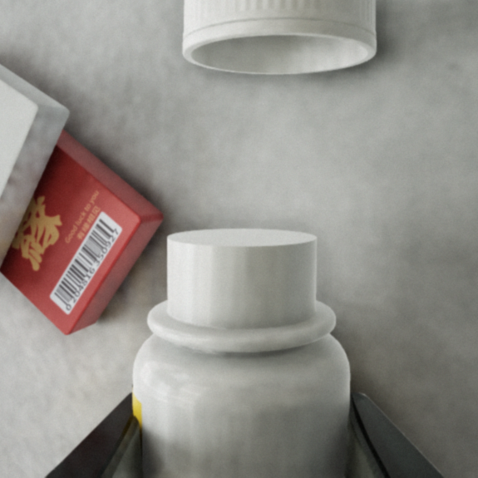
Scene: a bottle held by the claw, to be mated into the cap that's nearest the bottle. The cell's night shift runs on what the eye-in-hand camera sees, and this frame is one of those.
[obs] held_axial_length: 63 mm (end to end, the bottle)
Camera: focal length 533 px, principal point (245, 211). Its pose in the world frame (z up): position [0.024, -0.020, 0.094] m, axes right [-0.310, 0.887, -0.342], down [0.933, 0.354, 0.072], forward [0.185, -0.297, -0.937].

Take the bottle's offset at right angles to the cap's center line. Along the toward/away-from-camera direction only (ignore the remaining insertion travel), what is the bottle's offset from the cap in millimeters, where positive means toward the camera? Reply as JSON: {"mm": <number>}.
{"mm": 4.3}

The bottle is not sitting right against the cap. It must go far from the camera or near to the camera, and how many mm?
Far from the camera, by 4.3 mm.

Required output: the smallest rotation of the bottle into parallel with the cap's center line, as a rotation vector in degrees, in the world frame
[0, 0, 0]

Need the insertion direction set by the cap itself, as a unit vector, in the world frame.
[-0.95, -0.33, 0.00]

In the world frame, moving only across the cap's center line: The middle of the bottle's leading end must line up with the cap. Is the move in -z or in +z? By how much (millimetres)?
-z, 5.9 mm

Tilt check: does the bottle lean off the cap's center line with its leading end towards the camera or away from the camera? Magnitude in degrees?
0°

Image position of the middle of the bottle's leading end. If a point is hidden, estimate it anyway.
(242, 236)

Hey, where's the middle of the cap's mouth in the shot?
(278, 57)

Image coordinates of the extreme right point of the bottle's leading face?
(316, 236)

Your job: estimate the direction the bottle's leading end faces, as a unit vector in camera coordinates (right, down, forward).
[0.00, -1.00, -0.07]

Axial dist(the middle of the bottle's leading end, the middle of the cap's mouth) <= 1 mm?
No

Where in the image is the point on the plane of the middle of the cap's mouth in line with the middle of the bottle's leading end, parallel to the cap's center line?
(242, 51)

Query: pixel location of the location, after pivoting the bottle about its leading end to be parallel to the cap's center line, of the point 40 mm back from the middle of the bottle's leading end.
(241, 465)

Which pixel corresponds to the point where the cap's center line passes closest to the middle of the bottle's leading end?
(276, 233)
